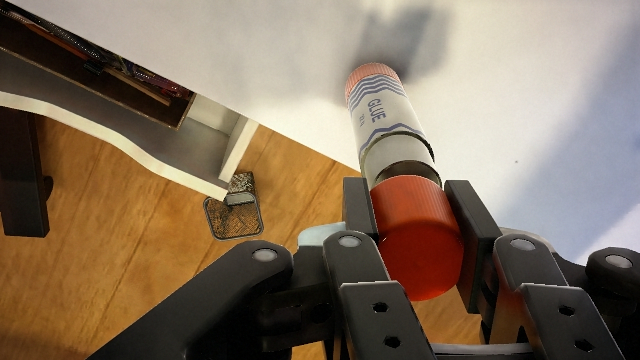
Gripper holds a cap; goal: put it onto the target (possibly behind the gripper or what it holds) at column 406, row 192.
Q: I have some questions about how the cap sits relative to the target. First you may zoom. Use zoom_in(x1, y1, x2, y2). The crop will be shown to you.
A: zoom_in(280, 130, 490, 340)
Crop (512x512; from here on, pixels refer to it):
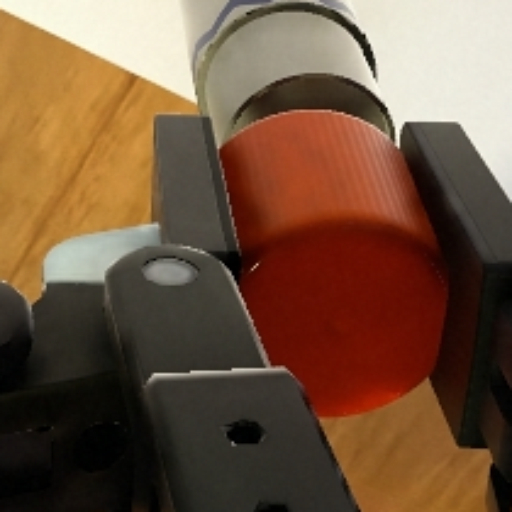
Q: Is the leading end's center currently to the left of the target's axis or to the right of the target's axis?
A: left
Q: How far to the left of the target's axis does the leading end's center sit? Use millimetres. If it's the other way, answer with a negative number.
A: 2.7
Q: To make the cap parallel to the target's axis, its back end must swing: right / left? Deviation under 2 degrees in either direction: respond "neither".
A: neither
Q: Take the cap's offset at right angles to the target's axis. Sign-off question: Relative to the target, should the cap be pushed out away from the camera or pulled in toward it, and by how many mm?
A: Out away from the camera, 2.8 mm
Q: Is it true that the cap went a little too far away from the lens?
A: No
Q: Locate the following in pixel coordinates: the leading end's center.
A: (302, 206)
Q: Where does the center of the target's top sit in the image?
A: (308, 151)
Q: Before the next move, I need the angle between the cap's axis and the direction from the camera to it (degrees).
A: 33 degrees
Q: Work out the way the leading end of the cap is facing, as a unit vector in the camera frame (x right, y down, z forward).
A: [-0.01, -0.47, 0.88]
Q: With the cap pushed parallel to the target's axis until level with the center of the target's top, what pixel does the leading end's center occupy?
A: (283, 140)
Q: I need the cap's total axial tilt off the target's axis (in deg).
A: 1 degree
